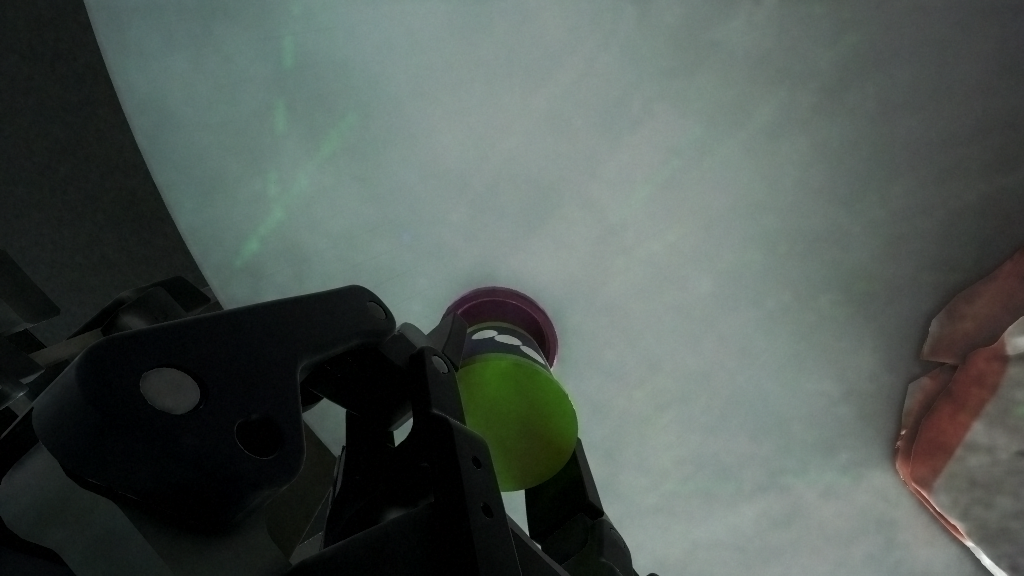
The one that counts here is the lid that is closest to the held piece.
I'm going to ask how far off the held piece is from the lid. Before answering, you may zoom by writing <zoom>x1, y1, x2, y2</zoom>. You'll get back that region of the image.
<zoom>380, 260, 630, 510</zoom>
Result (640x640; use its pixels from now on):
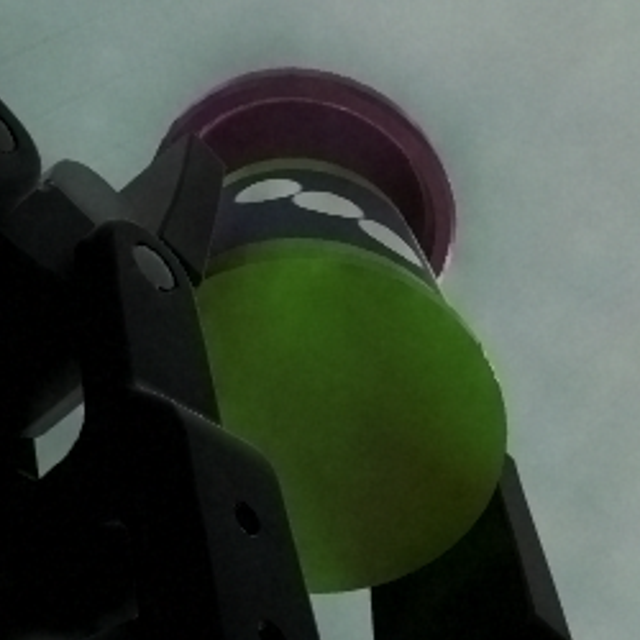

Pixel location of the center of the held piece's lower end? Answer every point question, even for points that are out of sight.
[298, 261]

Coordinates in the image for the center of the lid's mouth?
[299, 222]

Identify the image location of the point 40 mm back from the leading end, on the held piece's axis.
[294, 401]

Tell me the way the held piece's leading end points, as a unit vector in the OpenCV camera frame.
[-0.02, -0.27, 0.96]

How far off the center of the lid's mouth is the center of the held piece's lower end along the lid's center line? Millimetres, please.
5 mm

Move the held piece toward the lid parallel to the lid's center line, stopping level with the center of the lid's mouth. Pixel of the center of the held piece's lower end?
[300, 248]

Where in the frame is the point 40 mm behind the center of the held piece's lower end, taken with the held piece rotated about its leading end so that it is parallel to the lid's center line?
[276, 401]

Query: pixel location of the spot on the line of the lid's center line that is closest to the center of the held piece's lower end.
[297, 234]

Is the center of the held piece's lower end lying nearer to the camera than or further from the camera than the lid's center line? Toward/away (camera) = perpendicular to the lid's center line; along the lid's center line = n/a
Further

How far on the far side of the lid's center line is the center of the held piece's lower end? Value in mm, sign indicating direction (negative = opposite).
4

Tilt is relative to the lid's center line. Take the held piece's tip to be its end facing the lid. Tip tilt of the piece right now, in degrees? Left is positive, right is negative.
+3°

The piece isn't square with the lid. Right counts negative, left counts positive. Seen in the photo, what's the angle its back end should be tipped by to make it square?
3°
